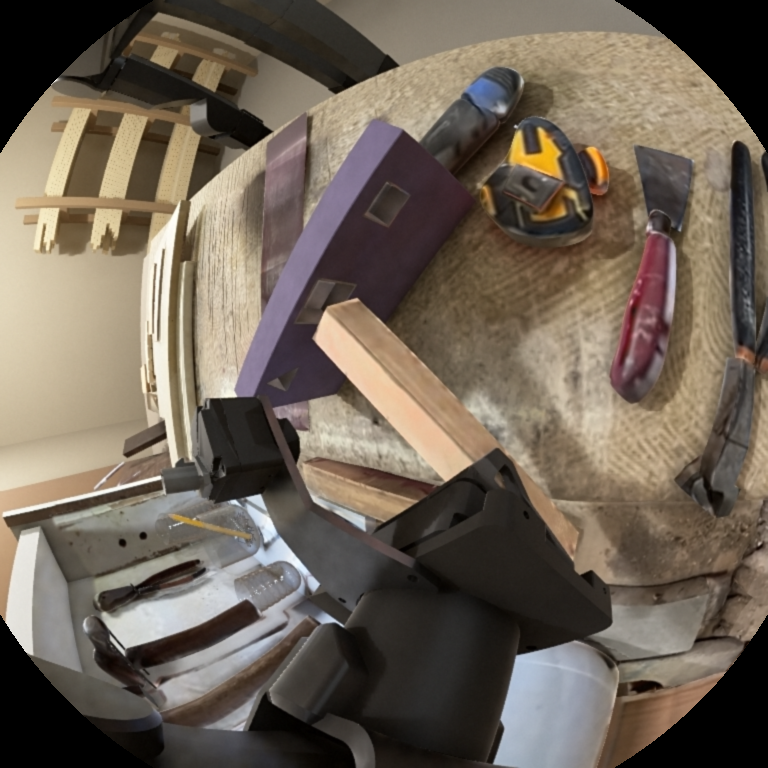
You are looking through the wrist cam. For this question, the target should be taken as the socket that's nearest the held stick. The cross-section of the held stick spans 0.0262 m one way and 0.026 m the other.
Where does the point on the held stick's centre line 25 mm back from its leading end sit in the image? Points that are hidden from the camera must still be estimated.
[361, 346]

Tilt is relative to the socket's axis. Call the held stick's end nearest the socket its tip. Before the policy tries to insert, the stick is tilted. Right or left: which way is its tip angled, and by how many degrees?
Left, 3 degrees

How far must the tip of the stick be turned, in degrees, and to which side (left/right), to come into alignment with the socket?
3 degrees, right

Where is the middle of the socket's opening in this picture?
[325, 303]

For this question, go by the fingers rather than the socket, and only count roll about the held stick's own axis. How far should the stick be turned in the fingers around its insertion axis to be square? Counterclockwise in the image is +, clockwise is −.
-11°

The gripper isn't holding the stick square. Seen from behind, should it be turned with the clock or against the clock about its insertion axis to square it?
It should be turned with the clock.

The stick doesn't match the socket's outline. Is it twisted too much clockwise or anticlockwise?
anticlockwise

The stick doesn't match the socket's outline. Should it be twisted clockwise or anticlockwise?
clockwise

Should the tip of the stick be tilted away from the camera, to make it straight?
Yes

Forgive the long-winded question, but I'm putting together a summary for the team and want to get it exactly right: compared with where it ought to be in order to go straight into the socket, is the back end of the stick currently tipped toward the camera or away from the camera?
Away

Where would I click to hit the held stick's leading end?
[334, 317]

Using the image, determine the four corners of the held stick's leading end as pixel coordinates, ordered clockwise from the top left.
[327, 306], [357, 298], [341, 327], [312, 338]

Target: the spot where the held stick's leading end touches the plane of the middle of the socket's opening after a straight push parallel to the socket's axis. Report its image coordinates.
[323, 304]
